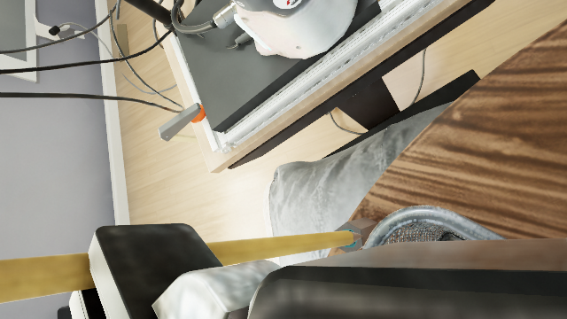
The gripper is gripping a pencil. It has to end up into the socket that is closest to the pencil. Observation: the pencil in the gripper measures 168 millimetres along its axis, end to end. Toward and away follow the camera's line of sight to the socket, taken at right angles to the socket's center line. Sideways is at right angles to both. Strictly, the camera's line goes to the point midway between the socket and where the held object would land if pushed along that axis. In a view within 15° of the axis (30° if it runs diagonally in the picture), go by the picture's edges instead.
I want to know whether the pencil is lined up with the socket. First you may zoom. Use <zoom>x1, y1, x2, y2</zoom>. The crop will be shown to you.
<zoom>300, 190, 400, 290</zoom>
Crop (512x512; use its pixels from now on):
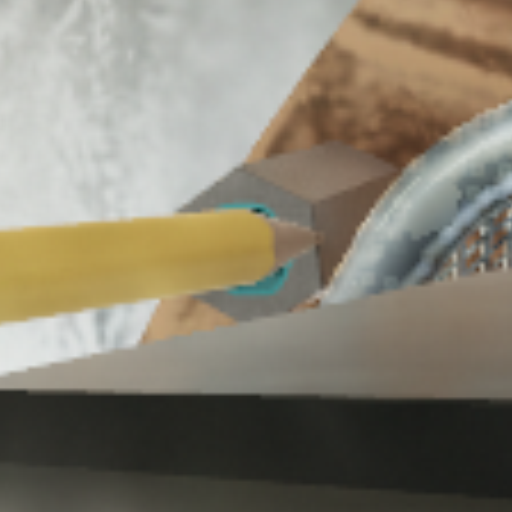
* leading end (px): (319, 236)
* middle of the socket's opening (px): (246, 249)
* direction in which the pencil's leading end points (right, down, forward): [0.64, 0.15, 0.76]
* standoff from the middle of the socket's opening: 1.1 mm
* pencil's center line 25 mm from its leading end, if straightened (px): (246, 270)
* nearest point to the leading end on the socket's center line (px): (243, 250)
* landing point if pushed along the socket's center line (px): (321, 235)
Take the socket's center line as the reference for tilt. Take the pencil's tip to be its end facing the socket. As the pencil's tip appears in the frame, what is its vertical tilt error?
Tip tilted down
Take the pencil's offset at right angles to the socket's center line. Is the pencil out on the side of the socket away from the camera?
No
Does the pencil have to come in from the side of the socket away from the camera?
No
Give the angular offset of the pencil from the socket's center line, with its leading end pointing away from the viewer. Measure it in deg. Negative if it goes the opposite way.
-7
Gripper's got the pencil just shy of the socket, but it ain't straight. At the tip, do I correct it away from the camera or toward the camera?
Away
